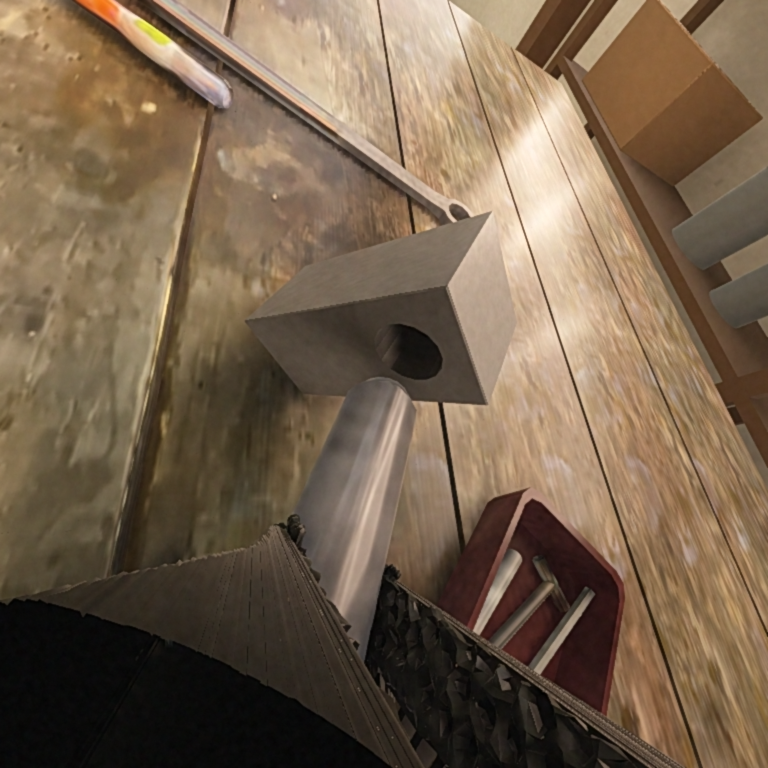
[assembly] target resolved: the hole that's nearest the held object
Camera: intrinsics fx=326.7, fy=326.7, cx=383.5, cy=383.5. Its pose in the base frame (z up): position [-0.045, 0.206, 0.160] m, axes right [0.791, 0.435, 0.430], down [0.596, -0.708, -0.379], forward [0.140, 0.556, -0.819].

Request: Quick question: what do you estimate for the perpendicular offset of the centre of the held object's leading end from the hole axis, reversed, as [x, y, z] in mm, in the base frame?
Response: [-2.1, 0.0, 8.3]

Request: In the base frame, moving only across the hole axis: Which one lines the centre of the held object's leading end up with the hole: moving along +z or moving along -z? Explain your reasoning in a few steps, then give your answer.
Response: Move right ≈ -0.5 mm, along [0.98, 0.00, 0.19]
Move to the far side ≈ -8.6 mm, along [0.19, 0.00, -0.98]
z: -0.5 × 0.19 + -8.6 × -0.98 = 8.3 mm
Answer: +z

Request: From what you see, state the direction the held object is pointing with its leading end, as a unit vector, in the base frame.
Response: [-0.11, 0.96, -0.24]

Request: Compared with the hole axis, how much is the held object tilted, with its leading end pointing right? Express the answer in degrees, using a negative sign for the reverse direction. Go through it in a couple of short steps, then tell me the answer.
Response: Leading end at [385, 393]
50 mm back along its center line: [337, 540]
If it were straight, that would be at [300, 535]
The difference has a component of 32.0 px right
At about 4.13 px/mm, that's 32.0 / 4.13 = 7.7 mm
Its rear end leans asin(7.7 / 50) = 9° that way, so its leading end points left
Answer: -9

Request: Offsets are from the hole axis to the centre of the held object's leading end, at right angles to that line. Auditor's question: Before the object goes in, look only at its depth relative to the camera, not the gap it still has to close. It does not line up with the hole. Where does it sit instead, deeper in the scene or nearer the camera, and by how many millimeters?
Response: Deeper in the scene, 8.6 mm

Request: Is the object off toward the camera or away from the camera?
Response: away from the camera

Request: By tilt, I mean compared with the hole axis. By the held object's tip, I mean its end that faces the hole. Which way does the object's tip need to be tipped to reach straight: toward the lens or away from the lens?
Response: Toward the lens, by 13°.

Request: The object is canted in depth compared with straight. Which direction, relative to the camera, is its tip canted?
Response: Away from the camera
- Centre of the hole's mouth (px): [407, 353]
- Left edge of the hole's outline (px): [375, 334]
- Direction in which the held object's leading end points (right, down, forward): [0.23, -0.66, 0.72]
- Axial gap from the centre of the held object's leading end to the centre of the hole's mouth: 12.7 mm
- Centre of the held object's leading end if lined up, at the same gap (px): [391, 379]
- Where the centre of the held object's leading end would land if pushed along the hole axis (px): [400, 367]
